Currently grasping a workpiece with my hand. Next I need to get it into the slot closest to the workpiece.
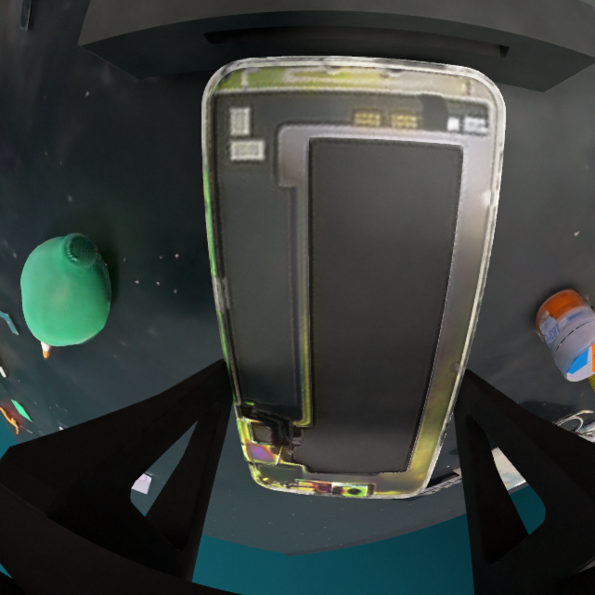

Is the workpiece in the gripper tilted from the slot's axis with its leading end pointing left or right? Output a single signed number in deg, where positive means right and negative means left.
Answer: 0

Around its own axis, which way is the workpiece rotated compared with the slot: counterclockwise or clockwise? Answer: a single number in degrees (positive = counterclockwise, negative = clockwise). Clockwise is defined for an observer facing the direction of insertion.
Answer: 1

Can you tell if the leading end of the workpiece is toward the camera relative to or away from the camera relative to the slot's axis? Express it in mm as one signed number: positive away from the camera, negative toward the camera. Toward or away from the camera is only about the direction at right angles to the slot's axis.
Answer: -3

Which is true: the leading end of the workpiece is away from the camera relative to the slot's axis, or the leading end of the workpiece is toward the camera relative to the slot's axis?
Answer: Toward

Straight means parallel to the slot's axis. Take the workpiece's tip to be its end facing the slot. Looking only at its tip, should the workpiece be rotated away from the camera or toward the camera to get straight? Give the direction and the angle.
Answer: Away from the camera, 13°

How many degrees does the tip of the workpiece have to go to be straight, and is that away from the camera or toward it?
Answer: 13°, away from the camera
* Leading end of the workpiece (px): [357, 55]
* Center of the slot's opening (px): [358, 33]
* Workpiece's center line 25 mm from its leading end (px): [352, 157]
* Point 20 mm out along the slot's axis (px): [355, 105]
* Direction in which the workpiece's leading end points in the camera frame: [0.04, -0.95, -0.30]
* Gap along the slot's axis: 8 mm
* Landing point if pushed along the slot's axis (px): [358, 27]
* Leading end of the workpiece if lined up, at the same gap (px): [357, 60]
